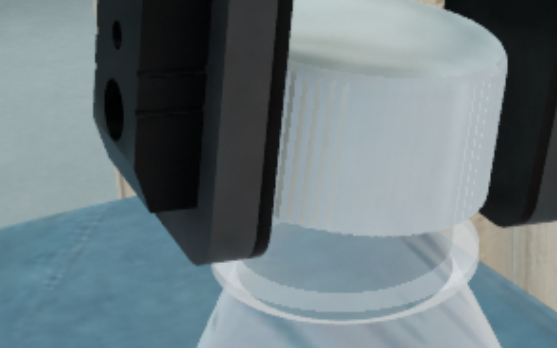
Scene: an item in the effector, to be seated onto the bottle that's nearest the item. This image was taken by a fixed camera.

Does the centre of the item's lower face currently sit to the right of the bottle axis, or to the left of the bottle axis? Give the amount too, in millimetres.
Right, 0.6 mm
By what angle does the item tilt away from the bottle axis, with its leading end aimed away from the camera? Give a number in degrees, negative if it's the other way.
-1
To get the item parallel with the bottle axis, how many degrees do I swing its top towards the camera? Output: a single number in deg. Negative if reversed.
1
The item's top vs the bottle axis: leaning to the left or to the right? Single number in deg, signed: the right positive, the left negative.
8
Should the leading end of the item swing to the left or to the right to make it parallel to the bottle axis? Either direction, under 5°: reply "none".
Right
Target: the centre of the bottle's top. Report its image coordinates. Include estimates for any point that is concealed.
[343, 235]
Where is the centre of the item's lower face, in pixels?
[345, 172]
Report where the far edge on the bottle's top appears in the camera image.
[341, 177]
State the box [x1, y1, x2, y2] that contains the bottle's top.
[208, 177, 479, 308]
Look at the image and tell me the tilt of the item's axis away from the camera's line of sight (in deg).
66°
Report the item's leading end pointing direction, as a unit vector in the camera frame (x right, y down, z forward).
[-0.10, 0.94, 0.34]
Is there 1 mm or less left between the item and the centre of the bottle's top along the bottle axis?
No
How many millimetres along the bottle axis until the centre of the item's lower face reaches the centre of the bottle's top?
8.3 mm
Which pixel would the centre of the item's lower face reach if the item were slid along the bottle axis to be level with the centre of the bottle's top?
[347, 235]
